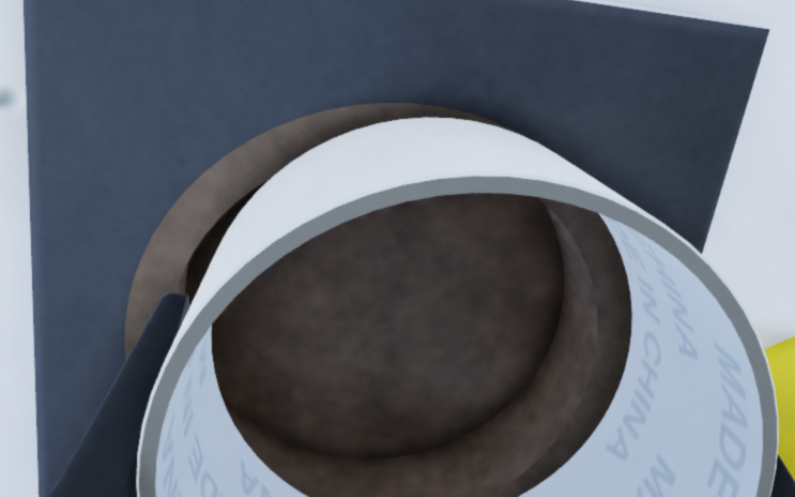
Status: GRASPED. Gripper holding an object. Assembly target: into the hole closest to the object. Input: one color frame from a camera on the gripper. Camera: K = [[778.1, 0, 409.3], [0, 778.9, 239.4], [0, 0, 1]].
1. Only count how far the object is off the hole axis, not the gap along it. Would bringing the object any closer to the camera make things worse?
Yes
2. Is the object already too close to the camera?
Yes
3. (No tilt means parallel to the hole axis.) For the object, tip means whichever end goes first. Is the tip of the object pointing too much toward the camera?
No
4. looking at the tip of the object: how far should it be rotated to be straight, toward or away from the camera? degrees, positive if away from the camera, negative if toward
-5.4°
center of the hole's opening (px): (388, 355)
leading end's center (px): (426, 341)
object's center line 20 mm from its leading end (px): (441, 394)
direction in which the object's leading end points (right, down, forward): [-0.10, -0.28, 0.95]
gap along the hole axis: 8 mm
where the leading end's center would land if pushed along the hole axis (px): (421, 321)
